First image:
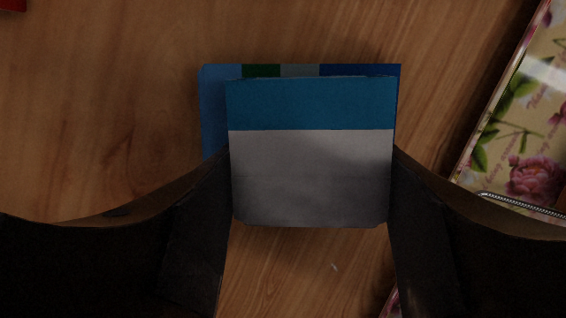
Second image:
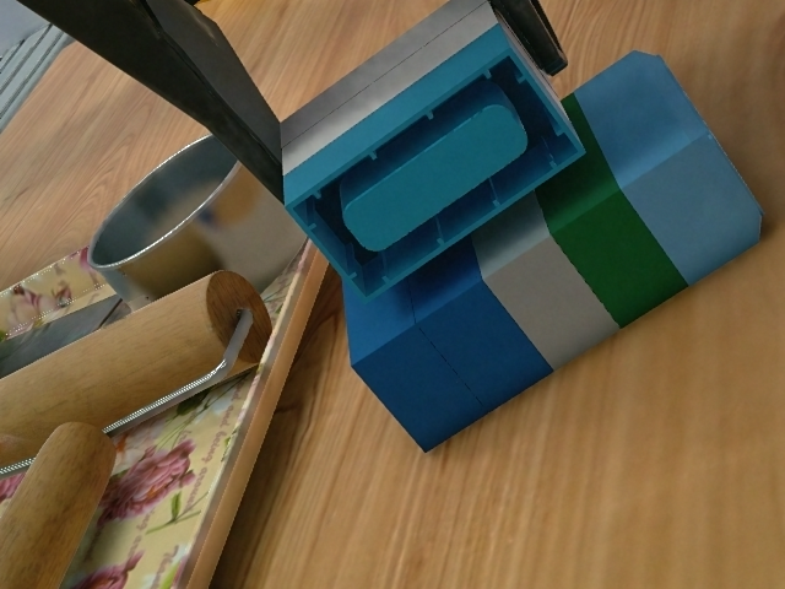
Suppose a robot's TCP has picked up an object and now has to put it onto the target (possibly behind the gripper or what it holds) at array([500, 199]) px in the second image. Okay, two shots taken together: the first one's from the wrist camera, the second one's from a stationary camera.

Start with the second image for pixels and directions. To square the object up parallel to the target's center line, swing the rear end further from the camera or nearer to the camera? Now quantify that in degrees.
Nearer, 1°

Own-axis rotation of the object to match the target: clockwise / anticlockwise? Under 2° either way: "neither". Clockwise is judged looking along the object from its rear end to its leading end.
neither

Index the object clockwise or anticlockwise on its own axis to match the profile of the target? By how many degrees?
Clockwise, 1°

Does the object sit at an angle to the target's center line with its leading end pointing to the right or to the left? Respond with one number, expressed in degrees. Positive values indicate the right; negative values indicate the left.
0

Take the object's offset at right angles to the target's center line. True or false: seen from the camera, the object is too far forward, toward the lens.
False

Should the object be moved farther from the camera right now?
No
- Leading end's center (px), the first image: [309, 138]
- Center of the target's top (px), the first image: [297, 128]
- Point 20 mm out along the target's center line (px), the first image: [295, 136]
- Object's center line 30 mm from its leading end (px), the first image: [309, 155]
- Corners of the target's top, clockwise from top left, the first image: [200, 63], [402, 62], [390, 191], [208, 185]
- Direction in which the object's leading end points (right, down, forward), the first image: [0.09, -0.28, 0.96]
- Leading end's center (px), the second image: [459, 183]
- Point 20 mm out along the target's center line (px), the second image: [455, 139]
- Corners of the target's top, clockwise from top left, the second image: [337, 249], [638, 45], [697, 138], [349, 367]
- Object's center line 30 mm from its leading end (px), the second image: [390, 92]
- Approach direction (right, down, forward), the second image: [0.58, 0.70, 0.42]
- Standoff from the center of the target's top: 8.4 mm
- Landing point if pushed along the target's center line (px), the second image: [478, 207]
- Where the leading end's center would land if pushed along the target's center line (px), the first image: [309, 135]
